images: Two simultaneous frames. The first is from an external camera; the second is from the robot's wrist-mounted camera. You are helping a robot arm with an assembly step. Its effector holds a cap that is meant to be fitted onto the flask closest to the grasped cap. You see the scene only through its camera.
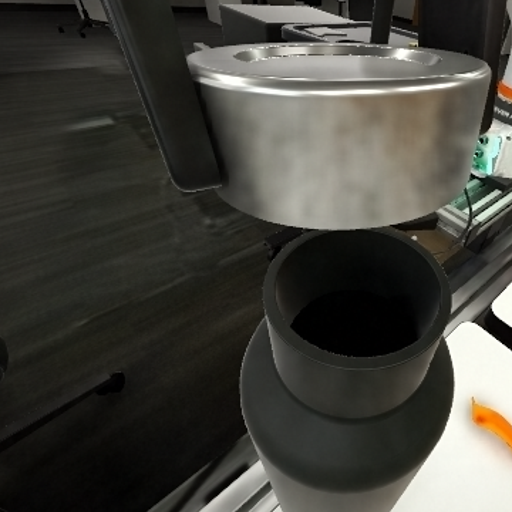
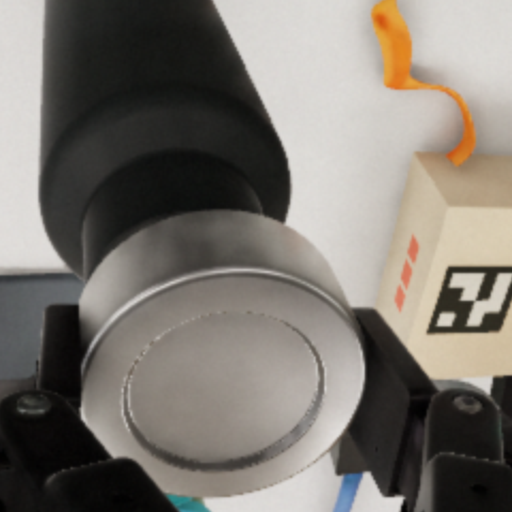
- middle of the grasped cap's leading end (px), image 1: (344, 162)
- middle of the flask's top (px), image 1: (360, 280)
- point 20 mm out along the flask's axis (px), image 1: (366, 219)
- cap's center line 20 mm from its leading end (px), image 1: (341, 65)
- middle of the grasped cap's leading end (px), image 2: (210, 330)
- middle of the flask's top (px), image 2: (185, 295)
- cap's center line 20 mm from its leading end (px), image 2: (223, 391)
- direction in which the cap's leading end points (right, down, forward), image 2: [0.00, -0.56, 0.83]
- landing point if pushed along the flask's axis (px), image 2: (193, 252)
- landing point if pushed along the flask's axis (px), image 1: (340, 248)
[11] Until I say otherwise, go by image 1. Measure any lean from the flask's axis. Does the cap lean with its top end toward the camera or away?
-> away
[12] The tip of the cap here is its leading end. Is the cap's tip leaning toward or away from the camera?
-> It's leaning toward the camera.
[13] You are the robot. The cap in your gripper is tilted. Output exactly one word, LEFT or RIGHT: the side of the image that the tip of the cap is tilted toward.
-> RIGHT
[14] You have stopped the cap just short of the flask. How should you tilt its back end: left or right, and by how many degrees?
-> Right, 4°
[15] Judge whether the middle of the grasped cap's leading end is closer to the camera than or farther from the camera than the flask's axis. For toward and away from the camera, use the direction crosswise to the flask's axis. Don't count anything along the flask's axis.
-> farther
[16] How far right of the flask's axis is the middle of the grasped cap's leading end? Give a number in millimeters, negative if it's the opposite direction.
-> -6
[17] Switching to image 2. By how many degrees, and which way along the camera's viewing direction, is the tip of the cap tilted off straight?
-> 7° away from the camera
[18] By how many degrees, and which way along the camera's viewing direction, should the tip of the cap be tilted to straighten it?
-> 7° toward the camera
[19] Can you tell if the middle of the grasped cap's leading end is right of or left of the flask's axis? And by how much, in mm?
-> right, 4 mm
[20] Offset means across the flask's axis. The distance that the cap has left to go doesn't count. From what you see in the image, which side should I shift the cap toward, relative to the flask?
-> The left
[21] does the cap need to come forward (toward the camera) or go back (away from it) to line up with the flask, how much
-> back, 12 mm
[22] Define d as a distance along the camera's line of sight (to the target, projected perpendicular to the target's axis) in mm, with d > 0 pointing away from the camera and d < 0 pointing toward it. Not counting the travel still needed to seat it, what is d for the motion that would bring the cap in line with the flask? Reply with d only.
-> 12
